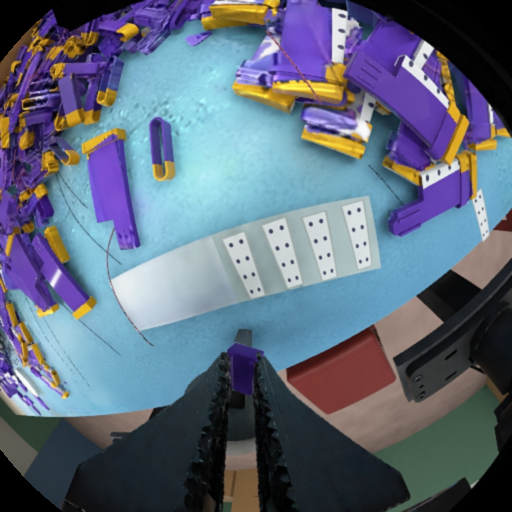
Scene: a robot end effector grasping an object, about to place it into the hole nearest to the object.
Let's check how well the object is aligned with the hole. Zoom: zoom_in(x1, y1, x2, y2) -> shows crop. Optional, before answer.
zoom_in(180, 340, 290, 450)
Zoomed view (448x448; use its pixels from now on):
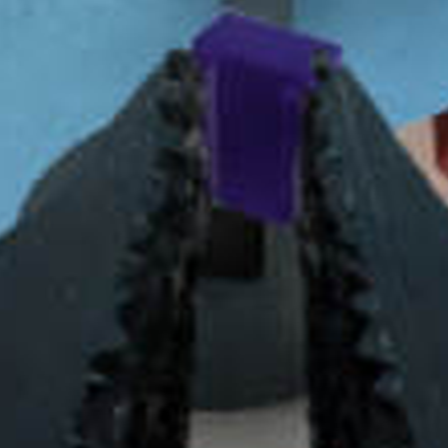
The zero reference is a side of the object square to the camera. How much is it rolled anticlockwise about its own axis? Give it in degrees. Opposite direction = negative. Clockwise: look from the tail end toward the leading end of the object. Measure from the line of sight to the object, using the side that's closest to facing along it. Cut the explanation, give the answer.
-27
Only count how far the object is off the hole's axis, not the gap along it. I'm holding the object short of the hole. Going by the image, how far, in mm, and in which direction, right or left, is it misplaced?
6.6 mm, right
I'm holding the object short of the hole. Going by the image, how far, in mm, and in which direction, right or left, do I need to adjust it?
6.6 mm, left
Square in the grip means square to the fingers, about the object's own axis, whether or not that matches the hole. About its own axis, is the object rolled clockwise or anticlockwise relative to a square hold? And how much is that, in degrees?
27 degrees clockwise
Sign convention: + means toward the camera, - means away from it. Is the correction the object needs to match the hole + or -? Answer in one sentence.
The correction is -.
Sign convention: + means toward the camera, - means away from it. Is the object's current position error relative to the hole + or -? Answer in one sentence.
The error is +.
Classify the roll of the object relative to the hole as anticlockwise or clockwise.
clockwise
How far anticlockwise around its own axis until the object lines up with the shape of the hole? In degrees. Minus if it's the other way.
21
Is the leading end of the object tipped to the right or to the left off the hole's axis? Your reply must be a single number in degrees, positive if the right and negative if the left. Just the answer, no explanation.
0
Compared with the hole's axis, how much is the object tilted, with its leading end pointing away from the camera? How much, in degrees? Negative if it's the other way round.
-5
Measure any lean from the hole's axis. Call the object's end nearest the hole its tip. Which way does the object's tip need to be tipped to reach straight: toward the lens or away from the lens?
Away from the lens, by 5°.
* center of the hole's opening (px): (210, 241)
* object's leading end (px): (264, 199)
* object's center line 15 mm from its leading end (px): (265, 106)
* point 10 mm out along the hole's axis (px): (207, 195)
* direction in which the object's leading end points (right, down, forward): [-0.04, 0.97, 0.23]
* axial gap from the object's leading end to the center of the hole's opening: 12.7 mm
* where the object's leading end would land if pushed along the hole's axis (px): (263, 256)
